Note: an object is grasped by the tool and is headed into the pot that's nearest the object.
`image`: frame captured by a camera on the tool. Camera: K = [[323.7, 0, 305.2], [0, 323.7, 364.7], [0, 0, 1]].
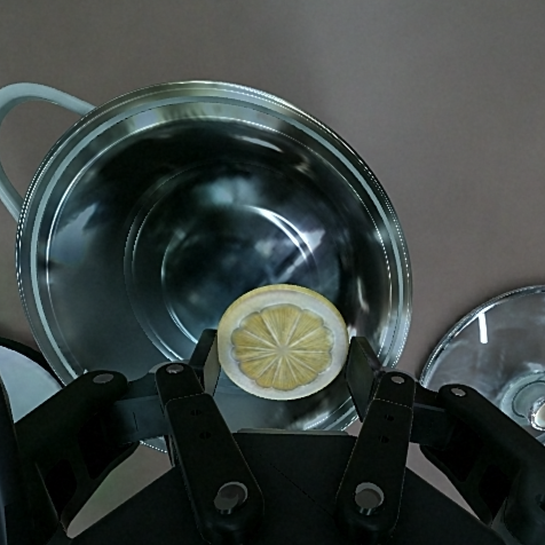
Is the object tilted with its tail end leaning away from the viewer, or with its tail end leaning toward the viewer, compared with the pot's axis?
away
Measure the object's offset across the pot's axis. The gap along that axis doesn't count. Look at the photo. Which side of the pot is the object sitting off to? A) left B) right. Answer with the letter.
B
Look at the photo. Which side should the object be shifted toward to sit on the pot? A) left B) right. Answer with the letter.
A
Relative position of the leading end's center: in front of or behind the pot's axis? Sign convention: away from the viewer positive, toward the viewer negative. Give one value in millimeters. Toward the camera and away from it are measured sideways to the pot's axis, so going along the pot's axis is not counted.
-19.7
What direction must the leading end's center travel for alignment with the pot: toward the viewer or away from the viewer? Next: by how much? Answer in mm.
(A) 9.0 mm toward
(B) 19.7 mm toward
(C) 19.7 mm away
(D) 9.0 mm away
C
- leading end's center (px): (283, 345)
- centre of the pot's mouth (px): (229, 317)
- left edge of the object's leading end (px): (217, 331)
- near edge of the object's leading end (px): (301, 285)
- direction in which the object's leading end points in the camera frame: [-0.06, -0.58, 0.81]
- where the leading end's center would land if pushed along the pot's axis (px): (282, 301)
